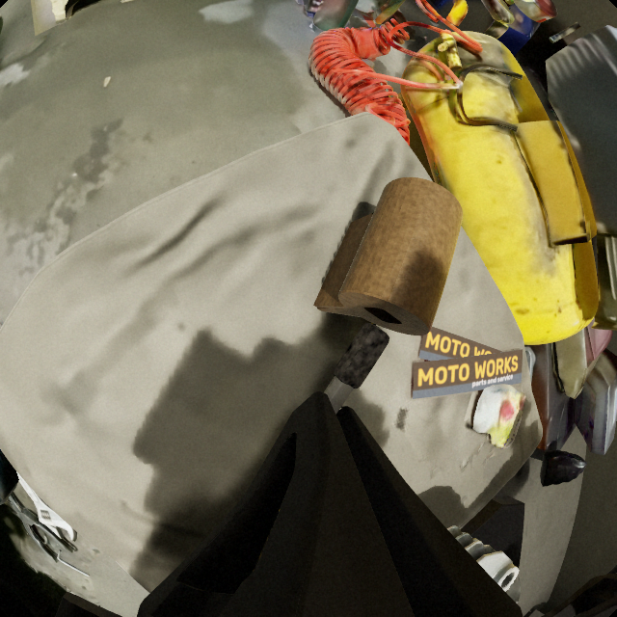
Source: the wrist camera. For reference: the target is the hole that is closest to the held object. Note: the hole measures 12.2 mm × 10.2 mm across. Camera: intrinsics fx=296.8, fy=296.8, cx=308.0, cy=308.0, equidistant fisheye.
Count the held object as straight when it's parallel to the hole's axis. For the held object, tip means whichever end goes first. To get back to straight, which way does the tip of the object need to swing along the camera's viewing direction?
Away from the camera
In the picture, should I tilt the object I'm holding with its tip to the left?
Yes
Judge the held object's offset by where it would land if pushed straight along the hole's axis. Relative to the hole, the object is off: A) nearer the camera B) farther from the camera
A
